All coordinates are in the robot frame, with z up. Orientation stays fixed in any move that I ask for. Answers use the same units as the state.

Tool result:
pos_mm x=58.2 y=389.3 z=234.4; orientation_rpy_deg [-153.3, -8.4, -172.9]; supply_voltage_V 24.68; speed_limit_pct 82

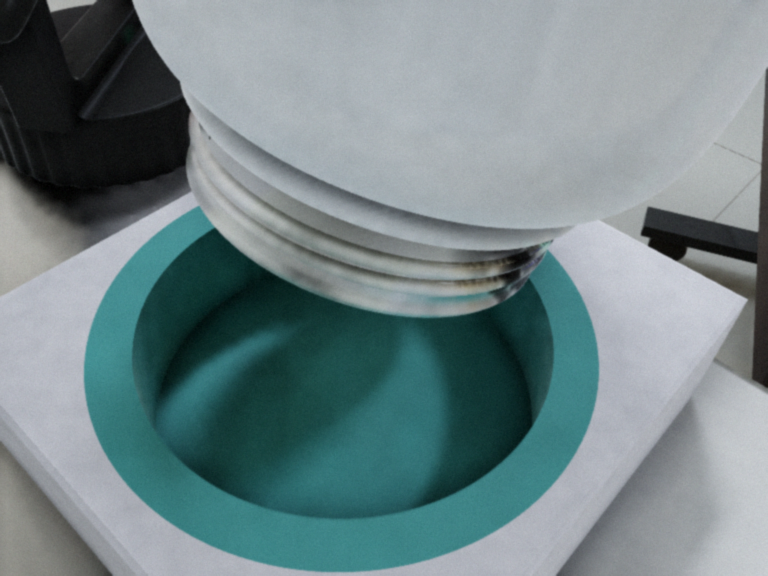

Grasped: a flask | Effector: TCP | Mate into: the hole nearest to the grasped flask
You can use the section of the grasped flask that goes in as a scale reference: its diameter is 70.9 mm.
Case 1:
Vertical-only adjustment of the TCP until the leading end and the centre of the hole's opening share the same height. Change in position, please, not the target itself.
x=0.0 y=0.0 z=-13.6
